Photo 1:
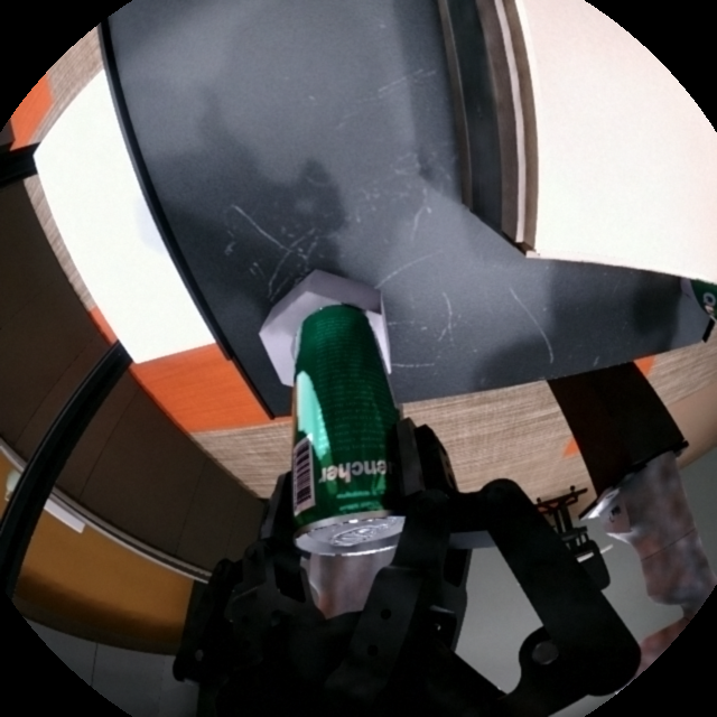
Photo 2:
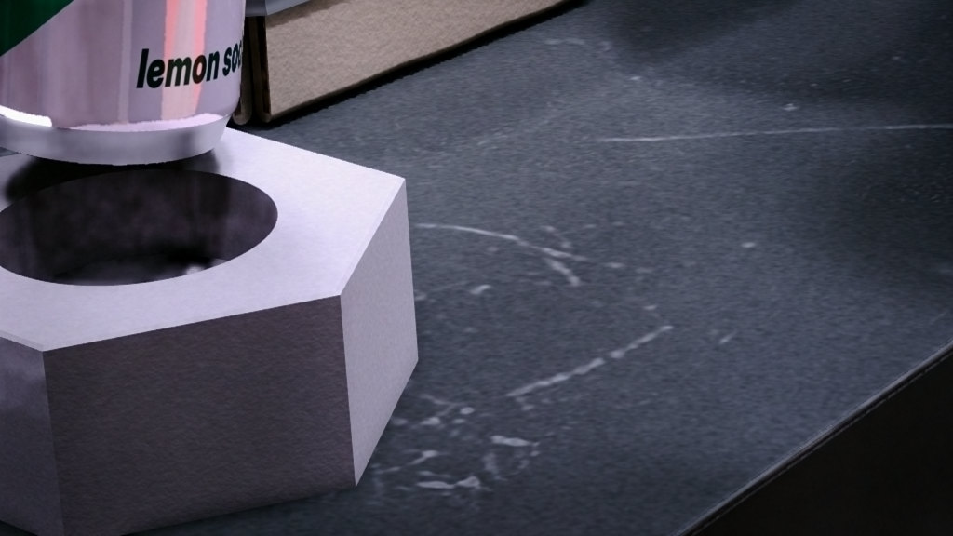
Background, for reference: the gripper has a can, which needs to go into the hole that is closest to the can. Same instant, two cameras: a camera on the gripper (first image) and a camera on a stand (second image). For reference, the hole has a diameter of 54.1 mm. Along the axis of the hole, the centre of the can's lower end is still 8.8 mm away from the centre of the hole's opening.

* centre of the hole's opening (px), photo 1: [325, 353]
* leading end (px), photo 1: [335, 334]
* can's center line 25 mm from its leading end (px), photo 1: [338, 357]
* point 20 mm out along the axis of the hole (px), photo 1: [322, 371]
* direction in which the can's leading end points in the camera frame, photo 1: [-0.13, -0.64, 0.76]
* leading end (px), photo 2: [97, 133]
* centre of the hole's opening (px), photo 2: [130, 225]
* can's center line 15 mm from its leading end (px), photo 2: [101, 55]
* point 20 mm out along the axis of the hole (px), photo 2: [119, 123]
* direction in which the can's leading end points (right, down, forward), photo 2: [-0.08, 0.95, 0.29]
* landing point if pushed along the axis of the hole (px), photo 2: [102, 175]
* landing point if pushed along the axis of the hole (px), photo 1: [336, 326]

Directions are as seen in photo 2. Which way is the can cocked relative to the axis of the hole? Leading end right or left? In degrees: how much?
9° left

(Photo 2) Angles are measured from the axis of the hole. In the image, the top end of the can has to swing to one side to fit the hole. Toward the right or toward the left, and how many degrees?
Toward the left, 9°

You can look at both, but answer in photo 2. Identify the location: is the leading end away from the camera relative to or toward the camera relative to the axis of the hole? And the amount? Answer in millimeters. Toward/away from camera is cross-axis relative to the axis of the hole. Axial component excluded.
26 mm away

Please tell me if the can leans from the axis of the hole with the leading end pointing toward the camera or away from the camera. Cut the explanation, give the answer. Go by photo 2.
toward

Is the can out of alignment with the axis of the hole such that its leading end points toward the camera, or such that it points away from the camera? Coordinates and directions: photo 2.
toward
